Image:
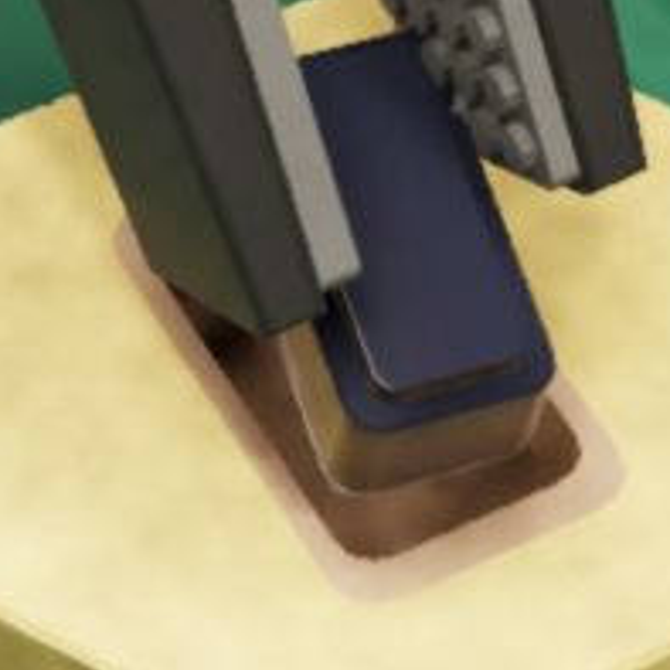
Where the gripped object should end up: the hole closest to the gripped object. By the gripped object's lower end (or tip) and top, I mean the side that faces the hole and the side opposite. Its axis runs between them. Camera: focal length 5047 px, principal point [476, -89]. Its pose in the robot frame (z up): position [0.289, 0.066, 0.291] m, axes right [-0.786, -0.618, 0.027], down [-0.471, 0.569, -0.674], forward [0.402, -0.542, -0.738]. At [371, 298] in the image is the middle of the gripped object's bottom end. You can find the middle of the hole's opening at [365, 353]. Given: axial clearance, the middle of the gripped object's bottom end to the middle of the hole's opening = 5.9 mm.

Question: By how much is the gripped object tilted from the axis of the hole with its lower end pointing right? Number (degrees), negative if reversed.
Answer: -7
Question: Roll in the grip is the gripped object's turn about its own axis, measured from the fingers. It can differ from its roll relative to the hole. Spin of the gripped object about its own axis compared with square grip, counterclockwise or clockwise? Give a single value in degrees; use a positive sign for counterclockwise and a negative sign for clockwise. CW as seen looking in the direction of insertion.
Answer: -9
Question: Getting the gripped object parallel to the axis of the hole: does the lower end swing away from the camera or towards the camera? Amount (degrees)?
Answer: towards, 13 degrees
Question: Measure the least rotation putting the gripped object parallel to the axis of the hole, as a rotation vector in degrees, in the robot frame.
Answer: [6, 13, 0]
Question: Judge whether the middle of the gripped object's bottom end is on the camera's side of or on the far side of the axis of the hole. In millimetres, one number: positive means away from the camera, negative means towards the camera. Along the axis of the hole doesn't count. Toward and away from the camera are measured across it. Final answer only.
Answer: 0.0
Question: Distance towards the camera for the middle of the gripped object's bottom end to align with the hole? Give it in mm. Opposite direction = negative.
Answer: 0.0
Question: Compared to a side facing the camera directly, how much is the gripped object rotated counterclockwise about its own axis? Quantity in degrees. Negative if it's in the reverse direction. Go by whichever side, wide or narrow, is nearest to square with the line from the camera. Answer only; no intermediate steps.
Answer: +34
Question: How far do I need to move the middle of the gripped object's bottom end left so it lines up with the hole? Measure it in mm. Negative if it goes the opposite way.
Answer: +0.4
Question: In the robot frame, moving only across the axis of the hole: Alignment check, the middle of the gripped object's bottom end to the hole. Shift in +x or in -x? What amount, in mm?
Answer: +x, 0.3 mm
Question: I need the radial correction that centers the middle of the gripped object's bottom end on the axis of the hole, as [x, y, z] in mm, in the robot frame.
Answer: [0.3, 0.3, 0.0]
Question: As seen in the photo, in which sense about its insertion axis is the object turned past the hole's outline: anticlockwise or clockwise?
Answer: clockwise
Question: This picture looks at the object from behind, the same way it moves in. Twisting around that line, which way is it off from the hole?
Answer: Clockwise.
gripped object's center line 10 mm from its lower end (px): [390, 233]
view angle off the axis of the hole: 37 degrees
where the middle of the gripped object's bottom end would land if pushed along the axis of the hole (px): [370, 353]
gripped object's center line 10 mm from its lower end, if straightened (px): [373, 204]
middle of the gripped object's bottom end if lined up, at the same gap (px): [365, 299]
